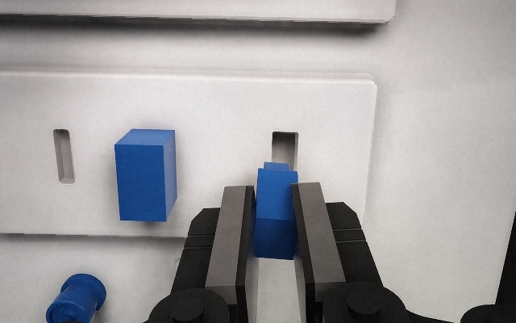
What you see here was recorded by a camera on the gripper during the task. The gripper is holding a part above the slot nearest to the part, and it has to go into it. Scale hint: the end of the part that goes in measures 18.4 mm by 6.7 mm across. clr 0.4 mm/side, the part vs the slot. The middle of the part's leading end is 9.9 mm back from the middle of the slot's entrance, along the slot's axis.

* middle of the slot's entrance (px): (284, 164)
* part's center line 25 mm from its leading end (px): (274, 237)
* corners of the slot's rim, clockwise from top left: (271, 132), (298, 132), (296, 195), (271, 195)
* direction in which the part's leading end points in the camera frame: [0.02, -0.31, 0.95]
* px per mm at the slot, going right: 3.4
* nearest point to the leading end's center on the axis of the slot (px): (286, 176)
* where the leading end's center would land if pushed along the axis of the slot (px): (272, 181)
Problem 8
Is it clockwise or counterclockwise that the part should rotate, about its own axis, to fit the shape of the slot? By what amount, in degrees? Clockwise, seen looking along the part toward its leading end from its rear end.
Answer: counterclockwise, 4°
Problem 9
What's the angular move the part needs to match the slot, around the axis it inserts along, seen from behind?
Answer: 4 degrees counterclockwise
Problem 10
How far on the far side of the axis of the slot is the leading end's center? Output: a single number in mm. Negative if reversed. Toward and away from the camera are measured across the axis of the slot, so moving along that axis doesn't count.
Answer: +4.9
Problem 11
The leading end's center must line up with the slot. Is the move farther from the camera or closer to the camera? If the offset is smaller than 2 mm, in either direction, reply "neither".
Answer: closer
